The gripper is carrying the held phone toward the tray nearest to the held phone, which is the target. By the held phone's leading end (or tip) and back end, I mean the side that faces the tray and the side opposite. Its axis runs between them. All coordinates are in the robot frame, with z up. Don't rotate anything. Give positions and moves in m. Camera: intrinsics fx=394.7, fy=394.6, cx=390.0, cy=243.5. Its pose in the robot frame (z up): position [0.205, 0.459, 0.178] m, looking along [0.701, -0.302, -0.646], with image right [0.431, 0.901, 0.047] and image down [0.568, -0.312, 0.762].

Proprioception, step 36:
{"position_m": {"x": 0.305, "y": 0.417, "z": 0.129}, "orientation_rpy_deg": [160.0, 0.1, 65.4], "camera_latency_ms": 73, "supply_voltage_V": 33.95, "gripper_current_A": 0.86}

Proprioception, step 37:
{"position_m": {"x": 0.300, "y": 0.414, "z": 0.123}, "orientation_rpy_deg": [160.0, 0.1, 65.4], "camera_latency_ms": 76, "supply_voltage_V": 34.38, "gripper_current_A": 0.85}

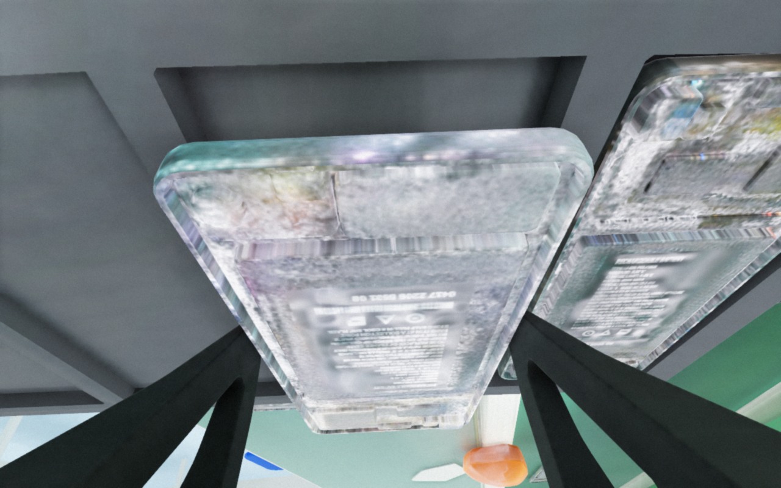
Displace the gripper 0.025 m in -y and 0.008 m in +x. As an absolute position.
{"x": 0.308, "y": 0.389, "z": 0.123}
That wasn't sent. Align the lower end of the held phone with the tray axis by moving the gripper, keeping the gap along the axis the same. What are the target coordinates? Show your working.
Now at {"x": 0.300, "y": 0.414, "z": 0.123}
Move by {"x": 0.003, "y": -0.002, "z": 0.000}
x: 0.300 + 0.003 = 0.303
y: 0.414 - 0.002 = 0.412
z: 0.123 + 0.000 = 0.123
Answer: {"x": 0.303, "y": 0.412, "z": 0.123}
